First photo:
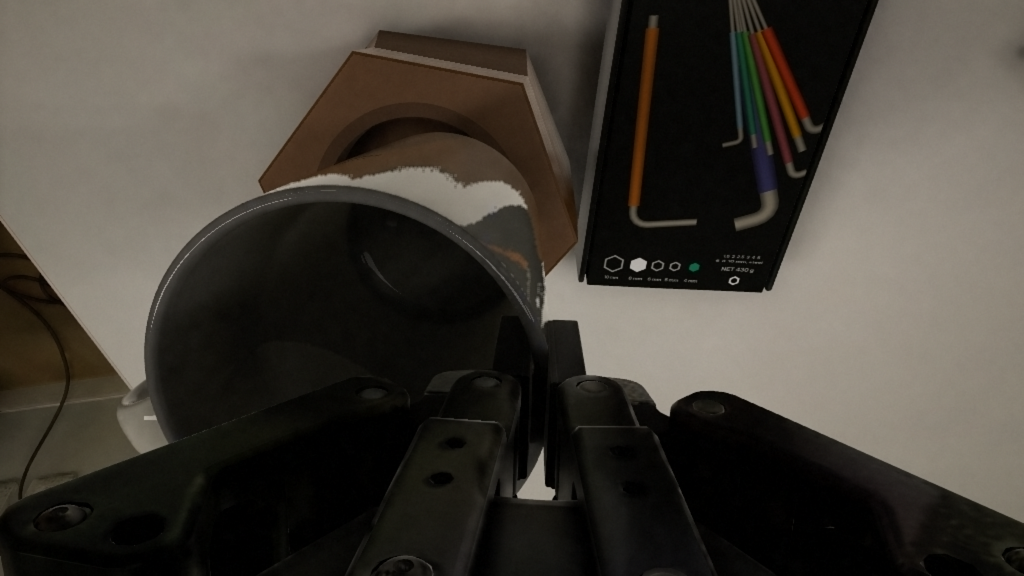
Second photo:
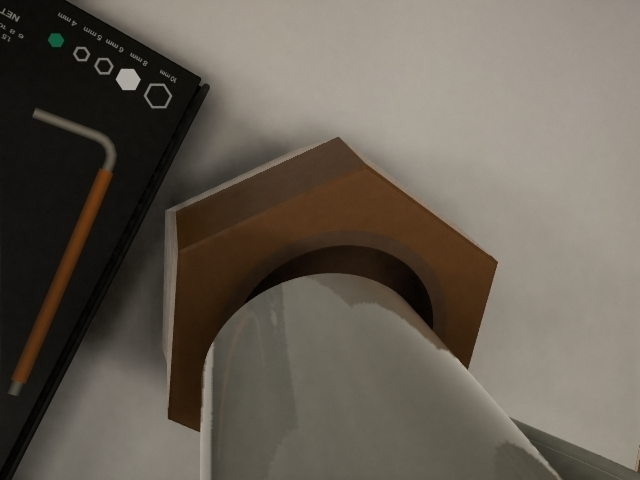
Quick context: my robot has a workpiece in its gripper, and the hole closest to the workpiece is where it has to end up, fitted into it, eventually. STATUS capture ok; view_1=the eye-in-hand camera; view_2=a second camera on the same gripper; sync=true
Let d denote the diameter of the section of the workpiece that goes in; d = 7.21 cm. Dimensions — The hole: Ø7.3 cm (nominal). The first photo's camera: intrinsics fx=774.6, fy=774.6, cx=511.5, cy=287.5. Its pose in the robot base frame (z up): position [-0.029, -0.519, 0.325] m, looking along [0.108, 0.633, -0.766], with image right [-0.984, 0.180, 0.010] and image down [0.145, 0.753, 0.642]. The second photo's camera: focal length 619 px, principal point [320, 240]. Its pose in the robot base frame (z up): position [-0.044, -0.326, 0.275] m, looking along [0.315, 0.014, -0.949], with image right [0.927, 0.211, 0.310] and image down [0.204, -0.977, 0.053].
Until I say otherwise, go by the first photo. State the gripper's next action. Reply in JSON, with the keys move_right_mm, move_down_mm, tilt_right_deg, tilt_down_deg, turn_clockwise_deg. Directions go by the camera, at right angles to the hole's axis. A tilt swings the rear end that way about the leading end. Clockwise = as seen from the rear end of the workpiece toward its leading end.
{"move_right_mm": -14.2, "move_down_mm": -0.2, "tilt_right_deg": 0, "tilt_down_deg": 0, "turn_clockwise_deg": 0}

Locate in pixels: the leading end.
[442, 230]

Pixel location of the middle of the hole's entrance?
[417, 211]

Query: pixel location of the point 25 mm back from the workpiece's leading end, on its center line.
[430, 250]

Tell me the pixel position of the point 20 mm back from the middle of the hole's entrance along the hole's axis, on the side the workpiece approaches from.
[407, 224]

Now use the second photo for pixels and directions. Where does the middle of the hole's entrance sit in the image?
[335, 340]

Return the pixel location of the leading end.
[318, 375]

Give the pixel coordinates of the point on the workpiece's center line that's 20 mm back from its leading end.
[334, 419]

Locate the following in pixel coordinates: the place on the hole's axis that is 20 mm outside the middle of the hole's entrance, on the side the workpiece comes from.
[351, 374]

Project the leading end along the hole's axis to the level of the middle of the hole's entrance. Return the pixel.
[300, 327]

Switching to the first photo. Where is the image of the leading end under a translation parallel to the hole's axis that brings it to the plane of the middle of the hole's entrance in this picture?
[453, 212]
